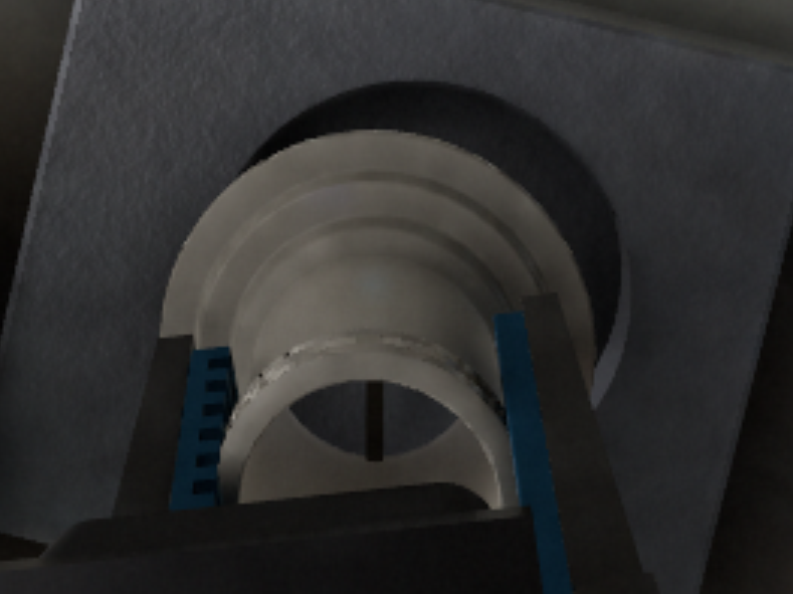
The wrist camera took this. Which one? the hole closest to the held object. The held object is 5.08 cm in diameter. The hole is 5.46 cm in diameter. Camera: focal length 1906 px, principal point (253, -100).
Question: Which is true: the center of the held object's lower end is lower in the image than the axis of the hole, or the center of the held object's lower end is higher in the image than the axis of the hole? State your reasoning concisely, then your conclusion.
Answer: Leading end at (376, 344), hole at (416, 290)
Gap along the axis ≈ 21.9 mm
Pushed straight in, it lands at (379, 294)
Its miss has a component of 4.6 px toward the bottom of the picture
Scale that way ≈ 7.65 px/mm
Offset = 4.6 / 7.65 = 0.6 mm
Answer: lower

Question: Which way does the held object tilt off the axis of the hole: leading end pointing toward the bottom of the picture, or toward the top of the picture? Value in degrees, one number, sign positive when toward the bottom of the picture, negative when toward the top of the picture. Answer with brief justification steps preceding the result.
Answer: Leading end at (376, 344)
30 mm back along its center line: (372, 425)
If it were straight, that would be at (370, 429)
The difference has a component of 4.3 px toward the top of the picture
At about 9.64 px/mm, that's 4.3 / 9.64 = 0.4 mm
Its back end leans asin(0.4 / 30) = 1° that way, so its leading end points toward the bottom of the picture
Answer: 1
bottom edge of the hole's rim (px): (415, 499)
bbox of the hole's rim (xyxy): [205, 80, 630, 498]
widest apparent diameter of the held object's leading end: 435 px
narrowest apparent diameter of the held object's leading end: 422 px
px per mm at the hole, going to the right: 7.8
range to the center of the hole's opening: 25.1 cm
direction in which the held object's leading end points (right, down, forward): [0.08, -0.04, 1.00]
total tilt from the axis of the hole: 1°
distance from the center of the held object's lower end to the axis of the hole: 4.8 mm
